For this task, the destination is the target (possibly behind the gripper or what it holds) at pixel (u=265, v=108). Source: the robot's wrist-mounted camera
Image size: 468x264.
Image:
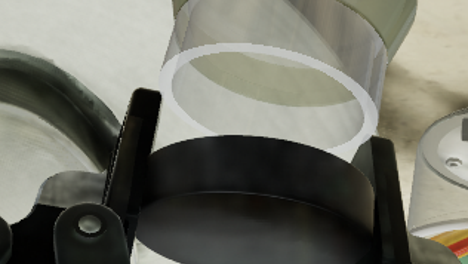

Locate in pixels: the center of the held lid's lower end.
(253, 191)
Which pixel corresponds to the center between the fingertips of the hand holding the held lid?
(254, 133)
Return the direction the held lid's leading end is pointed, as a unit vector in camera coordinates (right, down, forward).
[0.11, -0.89, 0.44]
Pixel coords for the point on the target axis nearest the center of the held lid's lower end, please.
(258, 139)
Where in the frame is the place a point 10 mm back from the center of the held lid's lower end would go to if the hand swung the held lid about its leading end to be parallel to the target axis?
(243, 235)
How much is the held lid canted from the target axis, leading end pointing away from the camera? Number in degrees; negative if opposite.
3
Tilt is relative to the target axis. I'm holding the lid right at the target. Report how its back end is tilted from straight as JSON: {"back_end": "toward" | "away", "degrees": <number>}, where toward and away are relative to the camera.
{"back_end": "toward", "degrees": 3}
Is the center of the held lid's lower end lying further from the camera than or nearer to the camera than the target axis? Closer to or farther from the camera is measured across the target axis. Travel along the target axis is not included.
further
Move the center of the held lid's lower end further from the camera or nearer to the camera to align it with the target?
nearer
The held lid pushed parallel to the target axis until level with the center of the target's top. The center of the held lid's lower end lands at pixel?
(259, 164)
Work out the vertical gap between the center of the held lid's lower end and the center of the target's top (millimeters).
6.4 mm
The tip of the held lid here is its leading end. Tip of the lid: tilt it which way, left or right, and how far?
7° to the right
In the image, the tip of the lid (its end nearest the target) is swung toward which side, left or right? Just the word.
left
